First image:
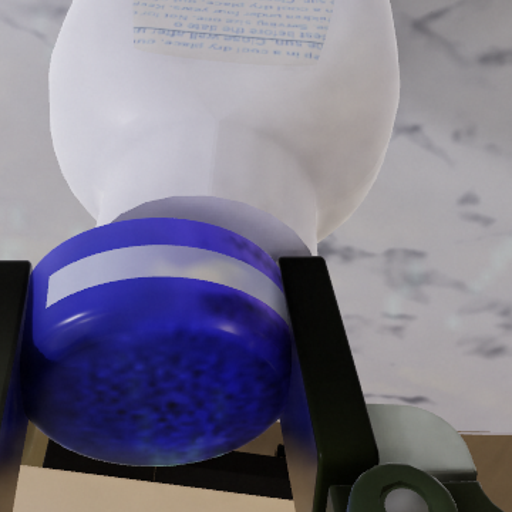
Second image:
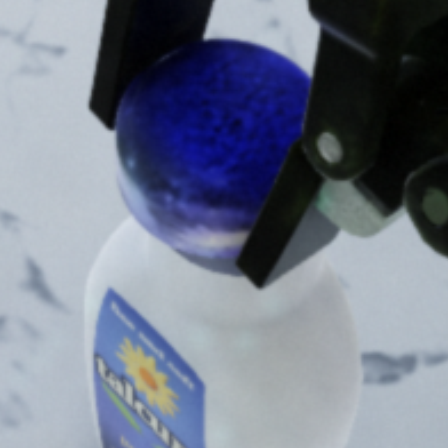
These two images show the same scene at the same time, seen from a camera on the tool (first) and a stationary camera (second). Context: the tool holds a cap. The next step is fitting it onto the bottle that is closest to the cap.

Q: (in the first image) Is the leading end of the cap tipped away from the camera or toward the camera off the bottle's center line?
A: toward
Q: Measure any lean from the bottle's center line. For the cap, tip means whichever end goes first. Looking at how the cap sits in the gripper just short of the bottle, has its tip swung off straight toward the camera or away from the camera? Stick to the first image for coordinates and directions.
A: Its tip has swung 5° toward the camera.
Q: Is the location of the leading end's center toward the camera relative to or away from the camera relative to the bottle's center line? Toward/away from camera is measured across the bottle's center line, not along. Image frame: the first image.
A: away
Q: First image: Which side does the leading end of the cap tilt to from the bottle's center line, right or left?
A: left
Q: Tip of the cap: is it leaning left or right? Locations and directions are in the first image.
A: Left.
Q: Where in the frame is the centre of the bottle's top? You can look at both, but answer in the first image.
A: (201,284)
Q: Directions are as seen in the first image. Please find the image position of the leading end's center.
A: (156,303)
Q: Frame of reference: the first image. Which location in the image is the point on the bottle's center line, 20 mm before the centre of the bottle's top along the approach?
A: (191,396)
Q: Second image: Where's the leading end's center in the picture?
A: (218,167)
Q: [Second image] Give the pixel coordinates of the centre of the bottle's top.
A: (241,199)
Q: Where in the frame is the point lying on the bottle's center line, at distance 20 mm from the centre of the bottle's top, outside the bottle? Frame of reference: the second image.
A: (251,130)
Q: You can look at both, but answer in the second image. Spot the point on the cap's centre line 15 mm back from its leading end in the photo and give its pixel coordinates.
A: (224,124)
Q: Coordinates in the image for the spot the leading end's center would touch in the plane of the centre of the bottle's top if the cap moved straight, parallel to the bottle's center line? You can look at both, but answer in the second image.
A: (216,180)
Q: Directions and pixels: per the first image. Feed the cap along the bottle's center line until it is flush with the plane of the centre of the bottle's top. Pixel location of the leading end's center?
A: (159,283)
